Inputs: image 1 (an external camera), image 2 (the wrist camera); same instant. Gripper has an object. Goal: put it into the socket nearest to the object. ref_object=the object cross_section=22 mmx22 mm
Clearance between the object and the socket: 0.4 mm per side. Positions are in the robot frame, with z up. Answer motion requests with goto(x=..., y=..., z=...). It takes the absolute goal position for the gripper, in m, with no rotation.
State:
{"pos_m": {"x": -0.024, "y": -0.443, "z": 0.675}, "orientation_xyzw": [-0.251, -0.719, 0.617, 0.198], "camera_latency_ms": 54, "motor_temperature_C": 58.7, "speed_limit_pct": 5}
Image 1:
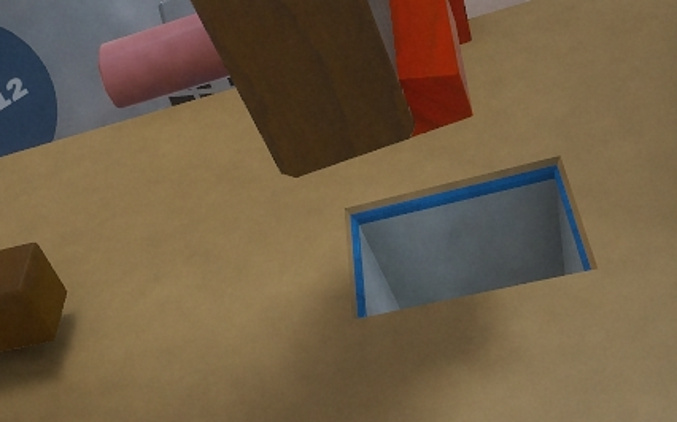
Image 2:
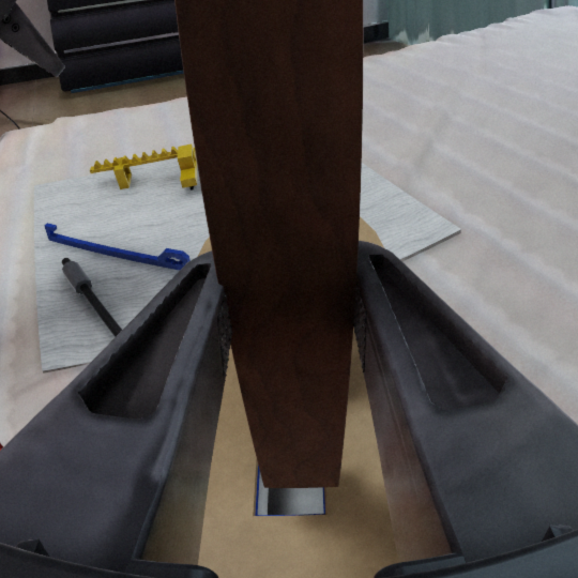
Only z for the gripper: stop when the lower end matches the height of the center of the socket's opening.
goto(x=-0.024, y=-0.443, z=0.646)
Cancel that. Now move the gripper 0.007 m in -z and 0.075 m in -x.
goto(x=-0.099, y=-0.443, z=0.668)
